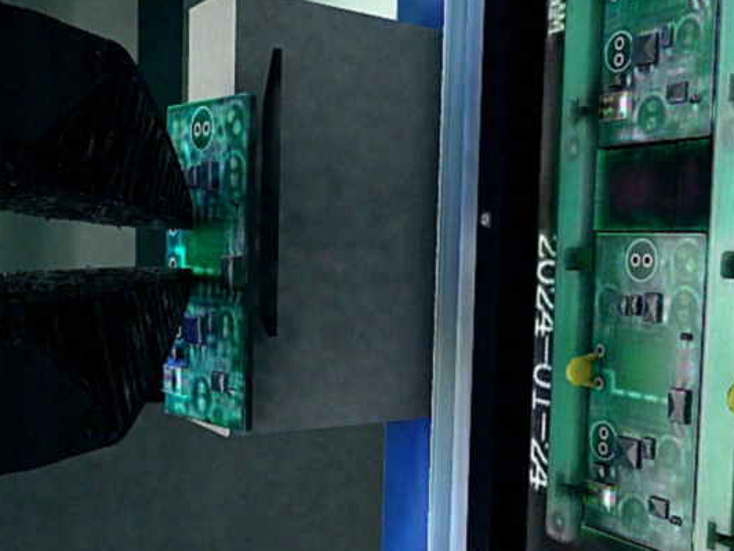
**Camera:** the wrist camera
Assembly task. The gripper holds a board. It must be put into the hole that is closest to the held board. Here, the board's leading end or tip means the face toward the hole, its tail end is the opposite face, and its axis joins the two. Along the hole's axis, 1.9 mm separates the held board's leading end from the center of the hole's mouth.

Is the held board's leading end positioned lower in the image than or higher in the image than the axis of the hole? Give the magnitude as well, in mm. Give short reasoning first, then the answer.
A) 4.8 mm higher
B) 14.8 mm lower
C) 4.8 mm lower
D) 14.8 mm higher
Leading end at (165, 261), hole at (270, 193)
Gap along the axis ≈ 1.9 mm
Pushed straight in, it lands at (163, 260)
Its miss has a component of 65.5 px down in the image
Scale that way ≈ 4.43 px/mm
Offset = 65.5 / 4.43 = 14.8 mm
=> B

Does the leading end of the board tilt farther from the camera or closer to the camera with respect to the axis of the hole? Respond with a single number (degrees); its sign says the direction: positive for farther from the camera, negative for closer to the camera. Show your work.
Leading end at (165, 261)
30 mm back along its center line: (241, 264)
If it were straight, that would be at (216, 264)
The difference has a component of 25.9 px farther from the camera
At about 5.03 px/mm, that's 25.9 / 5.03 = 5.1 mm
Its tail end leans asin(5.1 / 30) = 10° that way, so its leading end points closer to the camera
=> -10

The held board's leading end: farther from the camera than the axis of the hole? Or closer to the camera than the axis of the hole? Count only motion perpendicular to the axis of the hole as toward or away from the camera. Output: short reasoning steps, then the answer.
Leading end at (165, 261), hole at (270, 193)
Gap along the axis ≈ 1.9 mm
Pushed straight in, it lands at (163, 260)
Its miss has a component of 110.0 px closer to the camera
Scale that way ≈ 4.34 px/mm
Offset = 110.0 / 4.34 = 25.3 mm
=> Closer

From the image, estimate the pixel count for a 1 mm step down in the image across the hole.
4.3

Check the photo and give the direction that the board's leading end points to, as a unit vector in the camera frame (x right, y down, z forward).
[-0.75, -0.06, 0.66]

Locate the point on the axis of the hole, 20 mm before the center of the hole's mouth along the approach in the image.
(307, 190)
